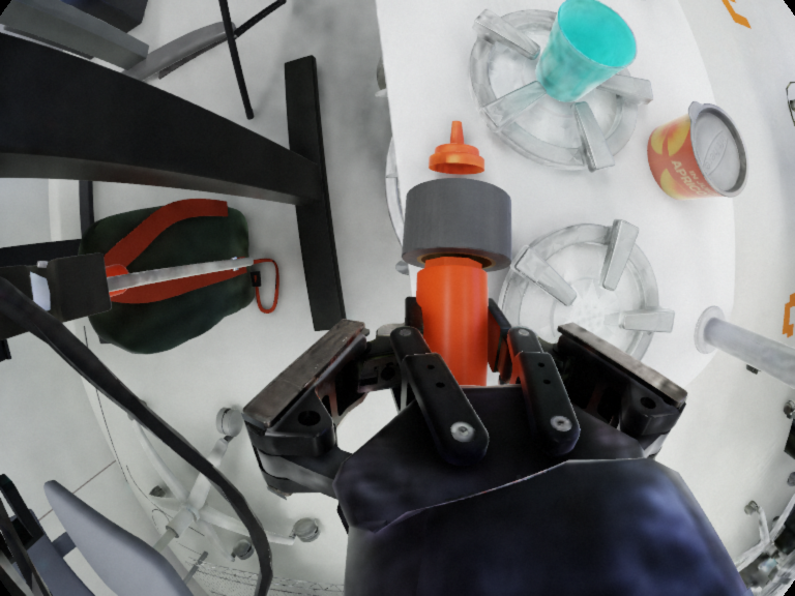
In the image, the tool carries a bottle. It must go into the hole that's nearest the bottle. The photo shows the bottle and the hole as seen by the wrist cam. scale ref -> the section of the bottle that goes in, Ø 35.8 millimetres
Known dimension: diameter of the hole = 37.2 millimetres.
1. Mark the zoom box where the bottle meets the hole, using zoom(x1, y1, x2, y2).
zoom(360, 190, 550, 380)
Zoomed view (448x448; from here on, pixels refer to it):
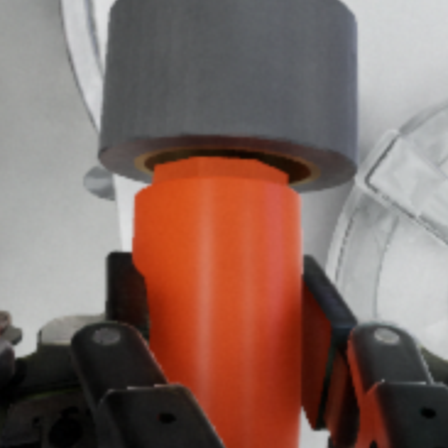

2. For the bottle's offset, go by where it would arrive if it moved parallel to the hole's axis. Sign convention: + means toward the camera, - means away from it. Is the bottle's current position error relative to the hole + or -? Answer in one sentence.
The error is +.

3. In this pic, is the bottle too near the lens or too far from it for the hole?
Too near

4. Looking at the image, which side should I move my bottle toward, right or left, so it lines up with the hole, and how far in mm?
Right, 1.9 mm

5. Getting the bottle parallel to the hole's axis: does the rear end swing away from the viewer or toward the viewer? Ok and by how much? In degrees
Away, 4°

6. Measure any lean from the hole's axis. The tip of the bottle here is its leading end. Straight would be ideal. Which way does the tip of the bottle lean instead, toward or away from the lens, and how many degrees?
Away from the lens, 4°

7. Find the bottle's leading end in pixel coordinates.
(218, 177)

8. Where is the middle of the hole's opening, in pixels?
(227, 169)

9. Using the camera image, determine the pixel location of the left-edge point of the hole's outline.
(144, 165)

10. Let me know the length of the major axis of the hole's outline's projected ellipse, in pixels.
166 px

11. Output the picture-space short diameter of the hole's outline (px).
37 px

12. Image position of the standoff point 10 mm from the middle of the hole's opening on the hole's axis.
(225, 214)

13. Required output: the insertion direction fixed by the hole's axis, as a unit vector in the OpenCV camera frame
[0.08, -0.99, 0.11]

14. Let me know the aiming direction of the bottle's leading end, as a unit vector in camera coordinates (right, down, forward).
[0.06, -0.98, 0.18]

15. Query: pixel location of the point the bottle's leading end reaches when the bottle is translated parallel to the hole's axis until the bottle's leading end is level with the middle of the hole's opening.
(219, 161)
